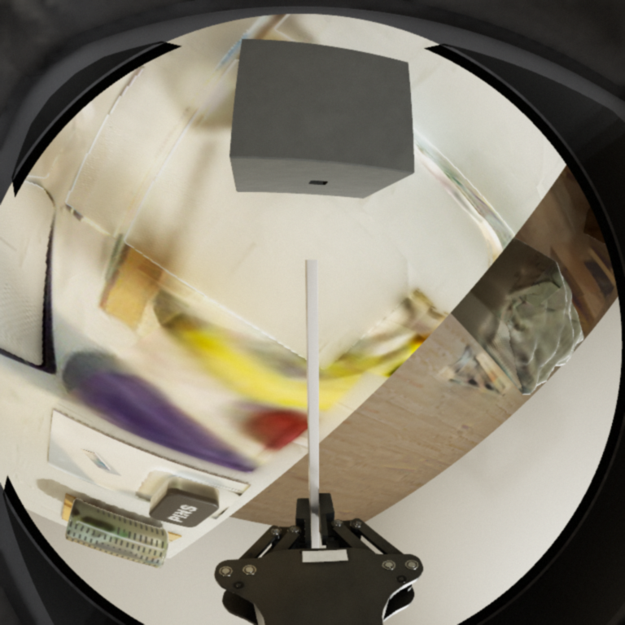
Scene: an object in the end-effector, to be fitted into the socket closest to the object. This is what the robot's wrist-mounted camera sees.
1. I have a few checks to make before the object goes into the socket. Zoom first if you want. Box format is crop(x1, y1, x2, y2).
crop(200, 140, 410, 350)
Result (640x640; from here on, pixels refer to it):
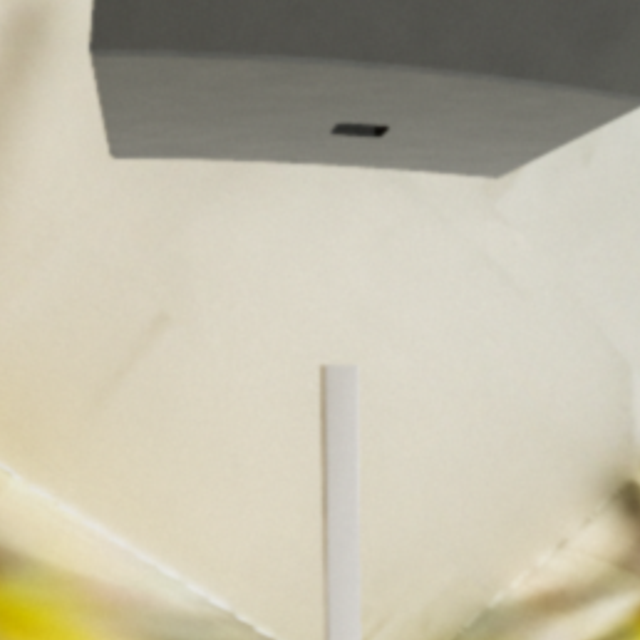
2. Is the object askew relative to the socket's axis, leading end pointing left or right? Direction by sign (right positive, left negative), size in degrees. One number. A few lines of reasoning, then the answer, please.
Leading end at (338, 365)
30 mm back along its center line: (340, 562)
If it were straight, that would be at (334, 562)
The difference has a component of 6.7 px right
At about 6.53 px/mm, that's 6.7 / 6.53 = 1.0 mm
Its back end leans asin(1.0 / 30) = 2° that way, so its leading end points left
Final answer: -2
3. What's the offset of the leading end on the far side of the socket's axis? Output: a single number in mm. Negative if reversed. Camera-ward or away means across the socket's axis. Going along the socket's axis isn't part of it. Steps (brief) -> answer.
Leading end at (338, 365), socket at (359, 130)
Gap along the axis ≈ 34.3 mm
Pushed straight in, it lands at (344, 141)
Its miss has a component of 11.6 px farther from the camera
Scale that way ≈ 1.57 px/mm
Offset = 11.6 / 1.57 = 7.4 mm
Final answer: +7.4
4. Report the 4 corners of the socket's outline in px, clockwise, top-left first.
(337, 122), (391, 126), (380, 137), (328, 134)
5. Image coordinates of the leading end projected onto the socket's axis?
(354, 365)
